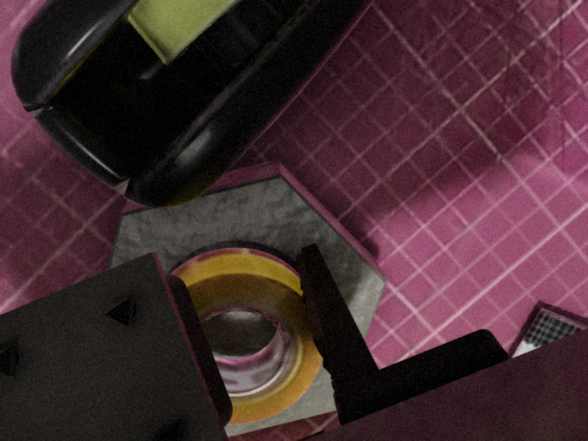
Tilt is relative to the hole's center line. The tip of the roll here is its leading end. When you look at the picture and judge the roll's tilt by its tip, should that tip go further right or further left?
The tip should go further right.

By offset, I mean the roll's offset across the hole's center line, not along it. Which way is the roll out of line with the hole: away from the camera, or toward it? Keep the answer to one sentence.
It is out of line toward the camera.

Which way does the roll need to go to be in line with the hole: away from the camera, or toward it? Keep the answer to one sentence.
It needs to go away from the camera.

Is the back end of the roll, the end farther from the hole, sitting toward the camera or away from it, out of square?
Away from it

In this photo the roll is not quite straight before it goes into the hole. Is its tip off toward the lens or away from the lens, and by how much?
Toward the lens, 4°

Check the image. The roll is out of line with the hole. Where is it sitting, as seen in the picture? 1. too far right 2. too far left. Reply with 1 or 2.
2
